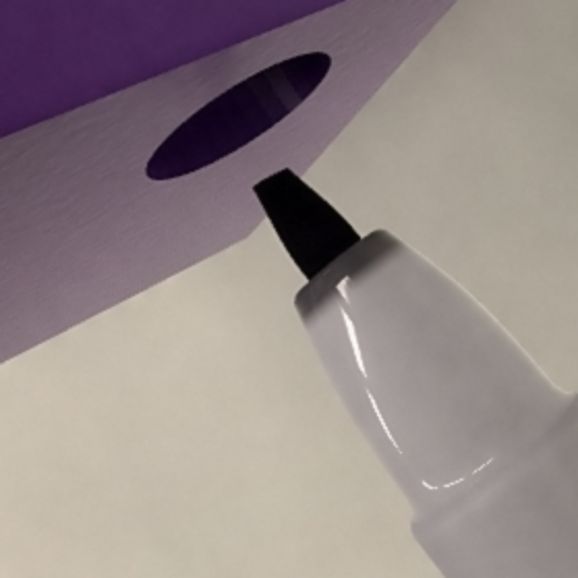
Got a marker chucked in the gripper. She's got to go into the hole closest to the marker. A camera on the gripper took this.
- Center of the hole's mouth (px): (239, 118)
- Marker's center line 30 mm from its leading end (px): (521, 493)
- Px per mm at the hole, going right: 13.3
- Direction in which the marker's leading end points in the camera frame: [-0.62, -0.78, 0.02]
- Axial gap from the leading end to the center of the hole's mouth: 4.9 mm
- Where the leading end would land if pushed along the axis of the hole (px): (228, 115)
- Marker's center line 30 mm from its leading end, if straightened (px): (487, 519)
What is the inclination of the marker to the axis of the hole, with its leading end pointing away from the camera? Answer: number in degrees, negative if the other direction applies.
-1
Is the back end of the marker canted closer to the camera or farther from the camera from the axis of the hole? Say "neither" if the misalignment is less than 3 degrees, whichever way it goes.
neither
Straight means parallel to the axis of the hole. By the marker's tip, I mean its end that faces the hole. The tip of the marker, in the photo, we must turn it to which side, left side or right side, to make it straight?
right
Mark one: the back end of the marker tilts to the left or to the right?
right
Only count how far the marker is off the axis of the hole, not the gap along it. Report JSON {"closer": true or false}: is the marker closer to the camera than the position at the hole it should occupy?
{"closer": true}
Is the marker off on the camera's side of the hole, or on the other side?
the camera's side
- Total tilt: 6 degrees
